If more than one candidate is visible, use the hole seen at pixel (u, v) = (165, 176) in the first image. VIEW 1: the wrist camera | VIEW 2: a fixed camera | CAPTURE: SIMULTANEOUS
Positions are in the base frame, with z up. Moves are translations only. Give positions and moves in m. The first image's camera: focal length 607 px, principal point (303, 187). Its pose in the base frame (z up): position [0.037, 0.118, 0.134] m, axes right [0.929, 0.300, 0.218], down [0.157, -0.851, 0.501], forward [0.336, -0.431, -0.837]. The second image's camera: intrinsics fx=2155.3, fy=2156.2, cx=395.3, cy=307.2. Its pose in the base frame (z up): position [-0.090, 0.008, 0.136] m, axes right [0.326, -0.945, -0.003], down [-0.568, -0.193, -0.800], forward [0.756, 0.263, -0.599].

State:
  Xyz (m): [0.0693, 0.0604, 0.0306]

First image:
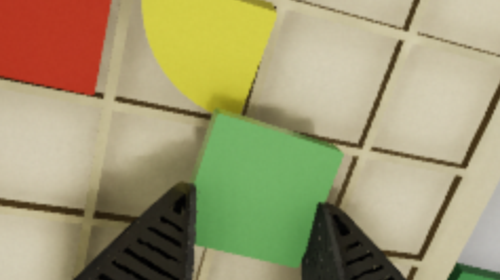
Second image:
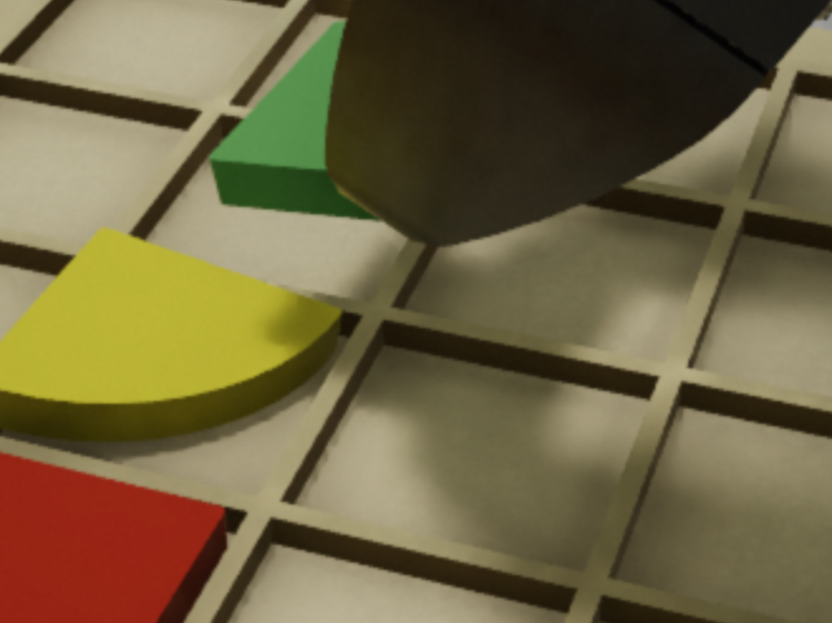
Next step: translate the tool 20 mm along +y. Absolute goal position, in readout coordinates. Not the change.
[0.0693, 0.0804, 0.0306]

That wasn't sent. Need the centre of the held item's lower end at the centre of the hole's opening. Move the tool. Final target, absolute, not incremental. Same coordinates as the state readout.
[0.0540, 0.0486, 0.0103]
